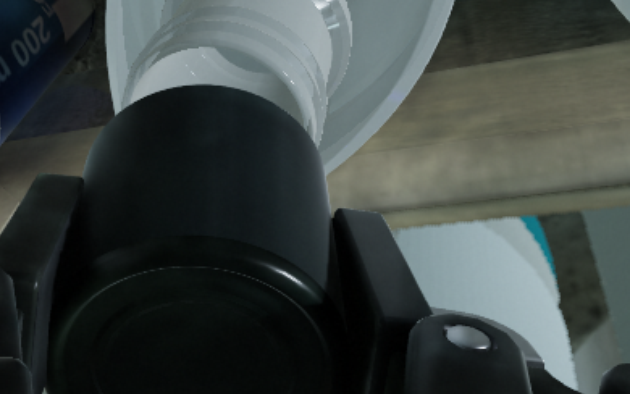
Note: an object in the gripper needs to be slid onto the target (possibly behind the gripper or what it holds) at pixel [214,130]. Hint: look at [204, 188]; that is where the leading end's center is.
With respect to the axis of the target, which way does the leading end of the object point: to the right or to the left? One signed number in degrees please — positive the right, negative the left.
-10
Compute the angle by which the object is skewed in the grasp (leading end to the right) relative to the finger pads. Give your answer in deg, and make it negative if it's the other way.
0
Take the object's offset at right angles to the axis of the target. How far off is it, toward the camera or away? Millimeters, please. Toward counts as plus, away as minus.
-7.5 mm
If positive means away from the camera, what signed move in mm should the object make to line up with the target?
-7.5 mm
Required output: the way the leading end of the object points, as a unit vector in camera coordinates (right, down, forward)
[0.04, -0.41, 0.91]
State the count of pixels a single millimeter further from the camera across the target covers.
4.9
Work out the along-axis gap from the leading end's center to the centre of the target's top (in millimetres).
6.4 mm
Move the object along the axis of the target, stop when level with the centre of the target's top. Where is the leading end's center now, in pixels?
[212, 167]
